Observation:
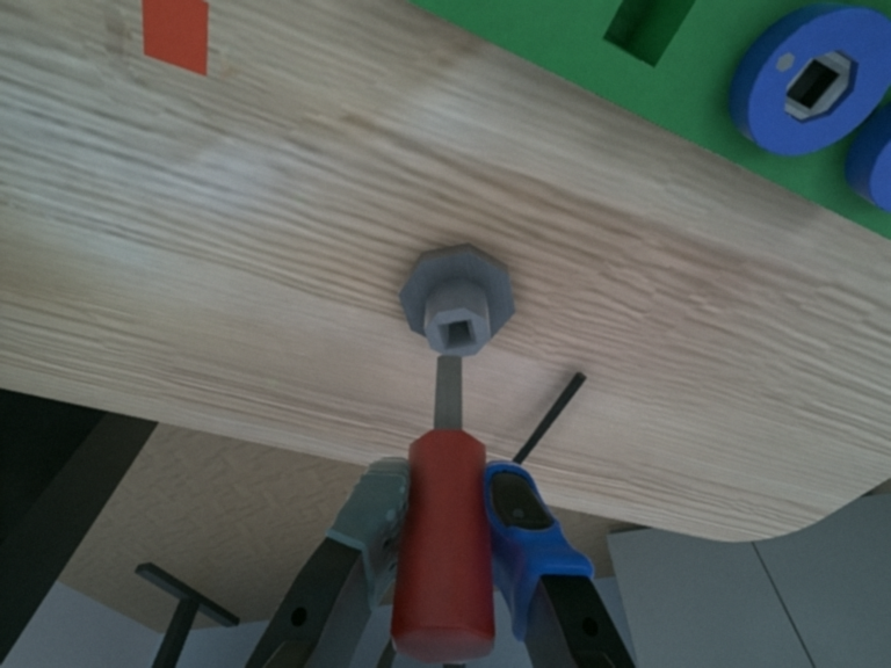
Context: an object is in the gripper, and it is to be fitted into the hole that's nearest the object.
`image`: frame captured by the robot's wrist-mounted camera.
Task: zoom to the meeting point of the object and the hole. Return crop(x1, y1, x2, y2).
crop(370, 200, 630, 460)
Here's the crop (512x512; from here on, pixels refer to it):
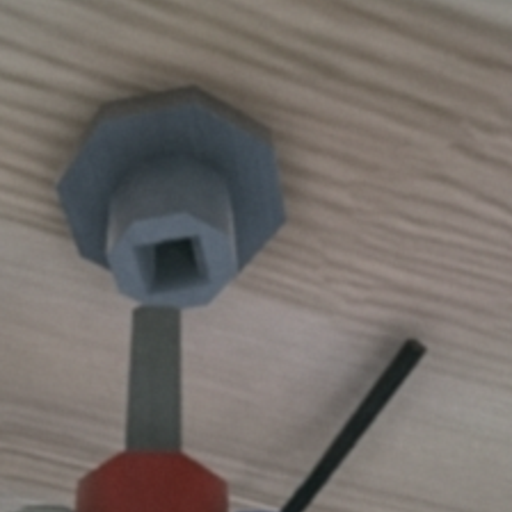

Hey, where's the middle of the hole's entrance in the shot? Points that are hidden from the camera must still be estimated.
(172, 265)

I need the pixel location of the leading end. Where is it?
(157, 318)

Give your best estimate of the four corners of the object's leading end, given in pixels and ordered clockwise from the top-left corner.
(133, 301), (179, 301), (179, 334), (135, 334)

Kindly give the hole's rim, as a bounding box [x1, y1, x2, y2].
[134, 236, 208, 292]

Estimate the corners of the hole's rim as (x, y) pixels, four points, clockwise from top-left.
(134, 246), (196, 236), (208, 283), (148, 292)

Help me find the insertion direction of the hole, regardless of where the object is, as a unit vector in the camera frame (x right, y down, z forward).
[0.02, -0.63, 0.77]

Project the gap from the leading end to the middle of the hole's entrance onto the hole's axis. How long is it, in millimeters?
31.5 mm

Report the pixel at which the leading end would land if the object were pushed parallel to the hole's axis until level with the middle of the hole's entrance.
(159, 203)

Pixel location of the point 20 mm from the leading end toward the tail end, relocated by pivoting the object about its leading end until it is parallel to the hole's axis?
(155, 414)

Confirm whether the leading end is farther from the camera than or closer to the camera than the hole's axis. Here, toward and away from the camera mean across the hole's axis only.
Closer

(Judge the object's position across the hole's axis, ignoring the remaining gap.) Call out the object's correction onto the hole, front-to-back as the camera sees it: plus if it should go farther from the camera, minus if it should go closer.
+14.9 mm

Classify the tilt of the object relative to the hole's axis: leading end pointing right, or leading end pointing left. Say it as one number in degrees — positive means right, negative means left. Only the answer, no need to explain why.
0.2

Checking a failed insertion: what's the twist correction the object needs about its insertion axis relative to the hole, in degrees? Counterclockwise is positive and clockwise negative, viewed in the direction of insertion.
12.1°

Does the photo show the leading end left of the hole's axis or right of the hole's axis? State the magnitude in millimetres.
2.5 mm left

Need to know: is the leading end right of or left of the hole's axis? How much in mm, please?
2.5 mm left
